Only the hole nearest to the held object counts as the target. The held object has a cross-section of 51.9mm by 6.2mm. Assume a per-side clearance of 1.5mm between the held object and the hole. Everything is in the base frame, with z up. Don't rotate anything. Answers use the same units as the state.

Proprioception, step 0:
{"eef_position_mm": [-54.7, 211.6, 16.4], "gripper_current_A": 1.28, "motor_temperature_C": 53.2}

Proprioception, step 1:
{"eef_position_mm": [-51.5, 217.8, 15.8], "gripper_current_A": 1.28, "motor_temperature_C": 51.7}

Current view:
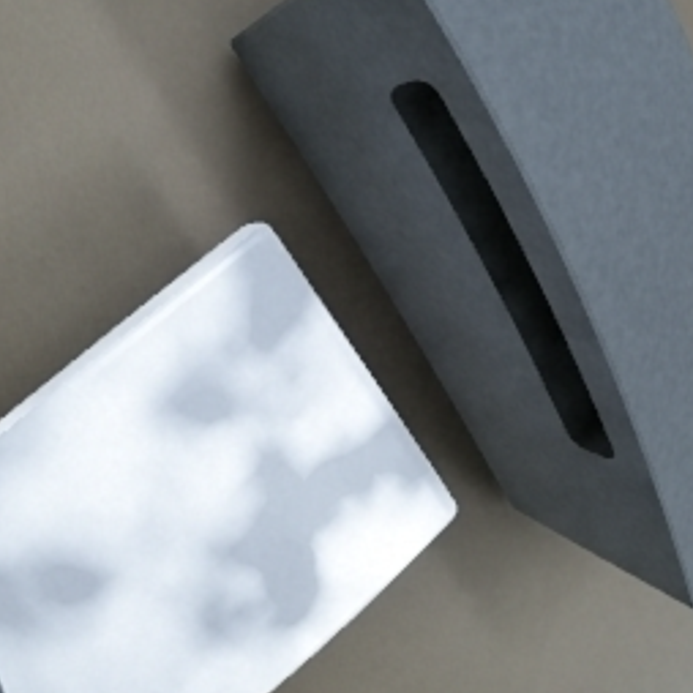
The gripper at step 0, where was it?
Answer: [-54.7, 211.6, 16.4]
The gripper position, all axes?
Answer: [-51.5, 217.8, 15.8]
